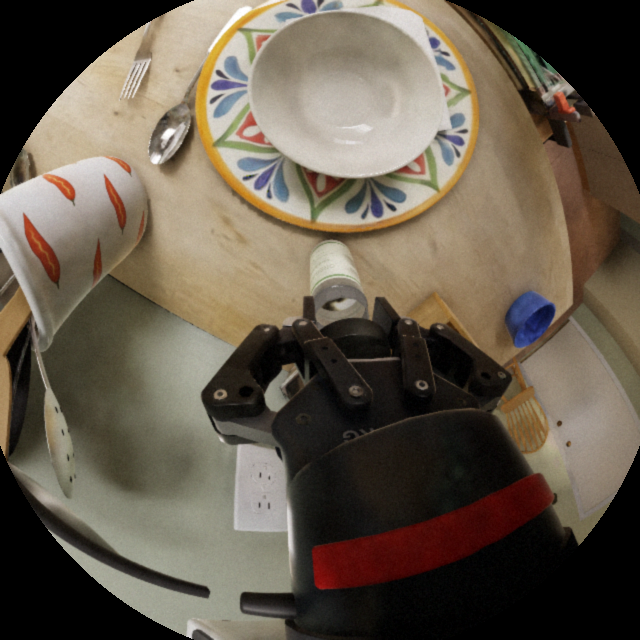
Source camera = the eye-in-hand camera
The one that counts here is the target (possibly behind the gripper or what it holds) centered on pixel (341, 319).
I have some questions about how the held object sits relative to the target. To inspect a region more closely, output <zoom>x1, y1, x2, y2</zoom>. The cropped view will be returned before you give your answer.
<zoom>290, 250, 410, 370</zoom>
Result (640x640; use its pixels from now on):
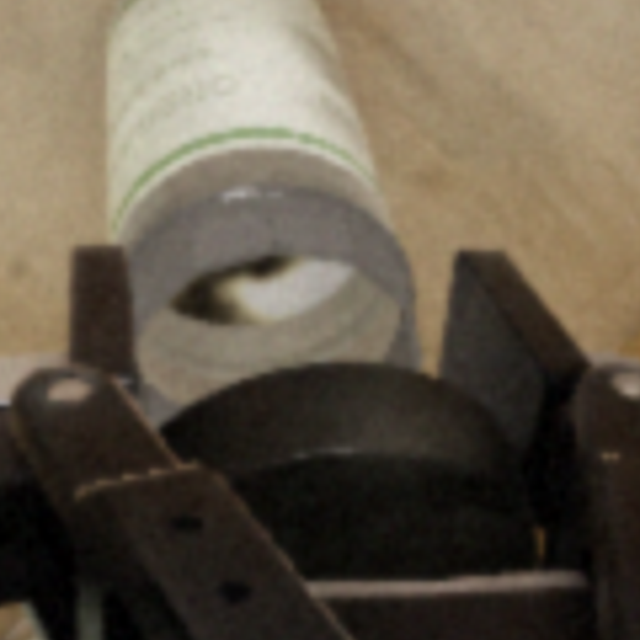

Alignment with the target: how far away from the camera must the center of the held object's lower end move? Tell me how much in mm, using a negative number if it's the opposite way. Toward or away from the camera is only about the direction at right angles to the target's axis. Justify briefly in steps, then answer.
Leading end at [317, 510], target at [273, 371]
Gap along the axis ≈ 32.2 mm
Pushed straight on, it lands at [284, 343]
Its miss has a component of 25.2 px nearer to the camera
Scale that way ≈ 5.24 px/mm
Offset = 25.2 / 5.24 = 4.8 mm
=> 4.8

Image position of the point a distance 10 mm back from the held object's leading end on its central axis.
[329, 574]

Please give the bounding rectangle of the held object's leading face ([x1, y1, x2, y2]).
[113, 359, 514, 628]

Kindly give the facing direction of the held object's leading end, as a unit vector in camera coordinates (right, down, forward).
[-0.06, -0.68, 0.73]

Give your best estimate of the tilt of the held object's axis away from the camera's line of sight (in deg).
50
